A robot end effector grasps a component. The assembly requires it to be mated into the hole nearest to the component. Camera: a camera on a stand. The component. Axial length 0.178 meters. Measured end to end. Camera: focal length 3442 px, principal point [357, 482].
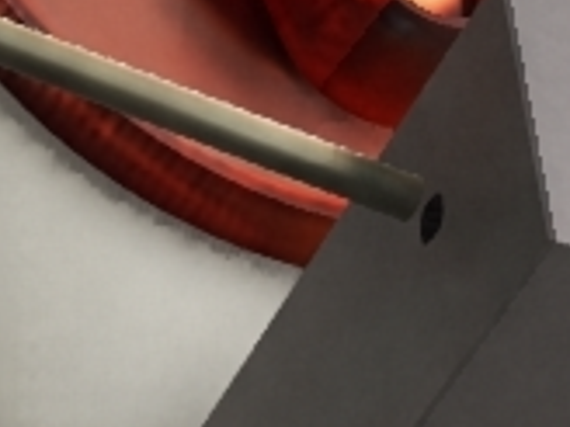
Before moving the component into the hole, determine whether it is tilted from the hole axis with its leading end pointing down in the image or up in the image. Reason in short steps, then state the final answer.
Leading end at [412, 199]
30 mm back along its center line: [141, 95]
If it were straight, that would be at [137, 125]
The difference has a component of 29.8 px up in the image
At about 10.32 px/mm, that's 29.8 / 10.32 = 2.9 mm
Its tail end leans asin(2.9 / 30) = 6° that way, so its leading end points down in the image
So: Down
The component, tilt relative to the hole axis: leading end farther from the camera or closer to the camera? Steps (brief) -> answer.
If it were straight, the component would be seen about 67° from end-on
It's seen about 71° from end-on
Its tail end leans 71 - 67 = 4° farther from the camera, so its leading end points closer to the camera
So: Closer
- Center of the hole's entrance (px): [431, 218]
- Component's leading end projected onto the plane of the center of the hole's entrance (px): [444, 208]
